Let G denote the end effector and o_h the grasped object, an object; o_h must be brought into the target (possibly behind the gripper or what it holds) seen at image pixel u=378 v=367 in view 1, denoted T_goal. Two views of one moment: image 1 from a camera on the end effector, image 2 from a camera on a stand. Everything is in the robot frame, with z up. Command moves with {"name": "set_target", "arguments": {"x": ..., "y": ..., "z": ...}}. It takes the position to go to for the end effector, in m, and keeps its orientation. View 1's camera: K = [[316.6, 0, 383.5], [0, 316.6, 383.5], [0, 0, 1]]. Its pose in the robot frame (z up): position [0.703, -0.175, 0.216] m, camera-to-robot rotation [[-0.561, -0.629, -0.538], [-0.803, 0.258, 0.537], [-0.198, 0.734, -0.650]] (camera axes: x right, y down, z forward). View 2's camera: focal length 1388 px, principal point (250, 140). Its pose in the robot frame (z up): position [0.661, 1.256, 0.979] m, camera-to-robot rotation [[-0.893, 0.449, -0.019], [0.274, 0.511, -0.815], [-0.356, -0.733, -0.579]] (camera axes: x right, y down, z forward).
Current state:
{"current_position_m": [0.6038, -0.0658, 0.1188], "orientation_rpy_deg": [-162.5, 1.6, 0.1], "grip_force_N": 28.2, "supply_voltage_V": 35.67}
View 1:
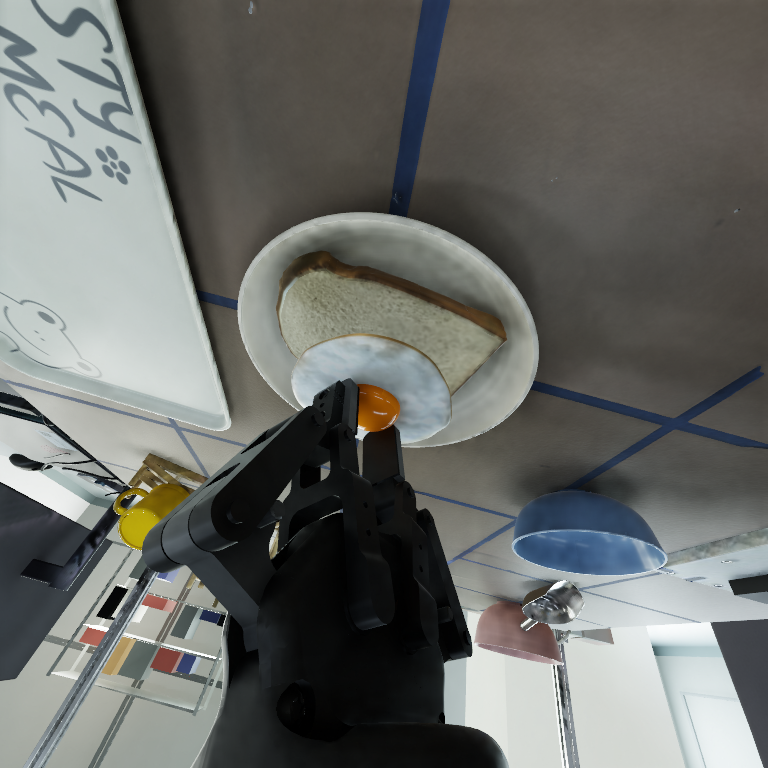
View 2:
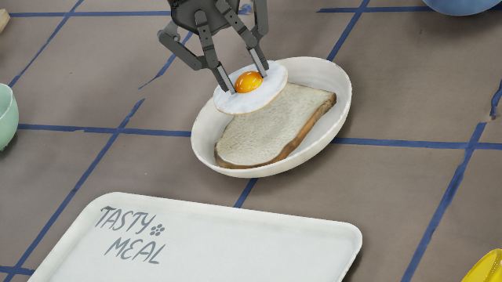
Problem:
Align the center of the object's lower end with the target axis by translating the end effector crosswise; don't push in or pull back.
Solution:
{"name": "set_target", "arguments": {"x": 0.5970, "y": -0.0573, "z": 0.1188}}
